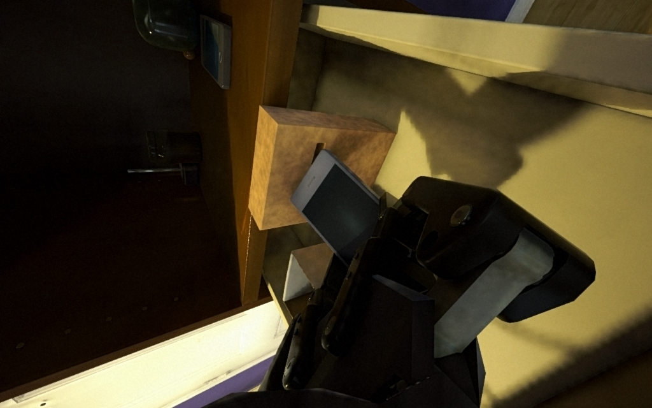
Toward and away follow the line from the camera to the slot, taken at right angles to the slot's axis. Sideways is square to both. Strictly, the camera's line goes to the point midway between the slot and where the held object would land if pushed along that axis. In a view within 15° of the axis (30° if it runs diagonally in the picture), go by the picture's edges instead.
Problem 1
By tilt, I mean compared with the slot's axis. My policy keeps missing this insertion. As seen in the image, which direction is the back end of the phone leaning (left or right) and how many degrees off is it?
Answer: Right, 2 degrees

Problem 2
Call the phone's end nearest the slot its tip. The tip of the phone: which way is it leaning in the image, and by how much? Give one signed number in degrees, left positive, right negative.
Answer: 2°

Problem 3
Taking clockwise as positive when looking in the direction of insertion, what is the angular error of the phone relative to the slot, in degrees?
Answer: 17°

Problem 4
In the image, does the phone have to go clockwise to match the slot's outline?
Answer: No.

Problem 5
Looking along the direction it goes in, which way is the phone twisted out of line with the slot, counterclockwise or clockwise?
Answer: It's twisted 17° clockwise out of line.

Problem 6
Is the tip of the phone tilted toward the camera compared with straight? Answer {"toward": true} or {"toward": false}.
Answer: {"toward": true}

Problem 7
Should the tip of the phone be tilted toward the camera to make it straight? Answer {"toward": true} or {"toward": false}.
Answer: {"toward": false}

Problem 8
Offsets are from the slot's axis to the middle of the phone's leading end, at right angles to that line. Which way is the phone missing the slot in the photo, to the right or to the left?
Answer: It's missing it to the left.

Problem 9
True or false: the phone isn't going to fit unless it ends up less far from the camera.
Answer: False
